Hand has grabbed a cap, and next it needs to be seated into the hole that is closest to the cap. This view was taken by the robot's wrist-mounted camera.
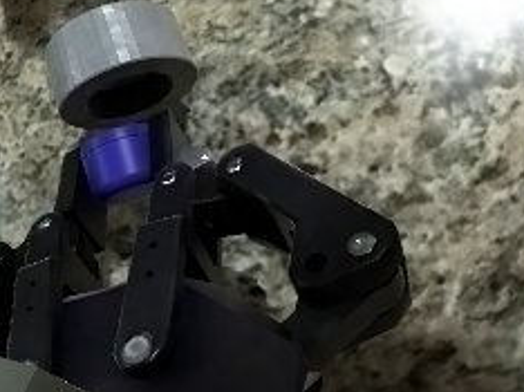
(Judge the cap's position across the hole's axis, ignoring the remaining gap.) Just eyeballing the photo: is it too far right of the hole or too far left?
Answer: It's too far left.
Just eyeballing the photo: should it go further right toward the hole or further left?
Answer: It should go further right.
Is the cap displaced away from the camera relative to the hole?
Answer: Yes
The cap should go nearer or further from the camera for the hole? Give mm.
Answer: Nearer, 12.3 mm.
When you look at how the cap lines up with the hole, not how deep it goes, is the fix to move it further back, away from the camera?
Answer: No
